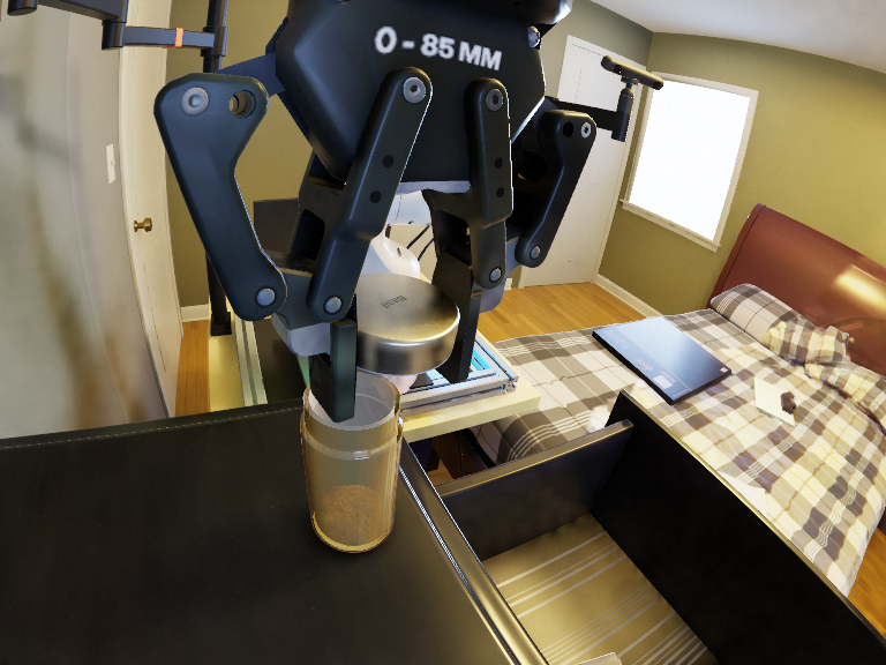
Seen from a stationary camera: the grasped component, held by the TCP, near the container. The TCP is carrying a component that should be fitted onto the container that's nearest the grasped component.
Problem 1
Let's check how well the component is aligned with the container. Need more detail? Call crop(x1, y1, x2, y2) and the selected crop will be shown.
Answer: crop(290, 250, 630, 590)
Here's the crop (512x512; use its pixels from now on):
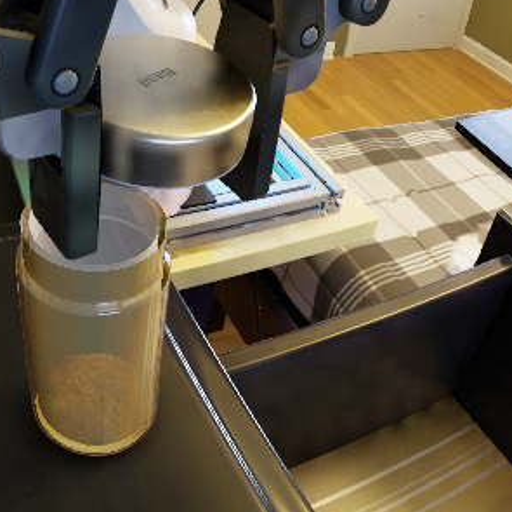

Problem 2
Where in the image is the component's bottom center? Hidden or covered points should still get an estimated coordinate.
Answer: [150, 127]

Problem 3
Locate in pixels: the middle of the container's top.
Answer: [93, 252]

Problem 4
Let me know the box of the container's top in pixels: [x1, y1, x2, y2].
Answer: [18, 206, 169, 307]

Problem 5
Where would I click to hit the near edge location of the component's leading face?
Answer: [150, 190]

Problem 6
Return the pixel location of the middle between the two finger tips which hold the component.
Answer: [153, 211]

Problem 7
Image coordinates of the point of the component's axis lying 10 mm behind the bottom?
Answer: [155, 90]

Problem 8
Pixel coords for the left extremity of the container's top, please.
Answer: [18, 248]

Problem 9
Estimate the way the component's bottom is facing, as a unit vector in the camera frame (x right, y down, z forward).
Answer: [-0.18, 0.82, 0.54]

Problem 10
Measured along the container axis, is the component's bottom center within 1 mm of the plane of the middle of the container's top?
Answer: no

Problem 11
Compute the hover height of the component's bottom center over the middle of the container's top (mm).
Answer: 45

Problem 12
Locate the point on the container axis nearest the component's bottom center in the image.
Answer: [96, 109]

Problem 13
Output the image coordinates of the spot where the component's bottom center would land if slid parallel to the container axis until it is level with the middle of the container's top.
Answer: [139, 271]

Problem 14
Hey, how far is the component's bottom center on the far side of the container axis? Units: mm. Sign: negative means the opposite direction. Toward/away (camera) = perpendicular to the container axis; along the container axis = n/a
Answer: -7

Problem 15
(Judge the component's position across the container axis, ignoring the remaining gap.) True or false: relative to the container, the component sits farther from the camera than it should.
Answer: False

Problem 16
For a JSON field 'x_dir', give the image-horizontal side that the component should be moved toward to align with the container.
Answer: left

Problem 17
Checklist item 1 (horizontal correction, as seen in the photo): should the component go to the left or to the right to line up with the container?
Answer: Left

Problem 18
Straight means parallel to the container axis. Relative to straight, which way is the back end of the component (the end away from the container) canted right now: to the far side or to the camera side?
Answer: Camera side

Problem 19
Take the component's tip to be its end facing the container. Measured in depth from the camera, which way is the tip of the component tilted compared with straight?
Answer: Away from the camera
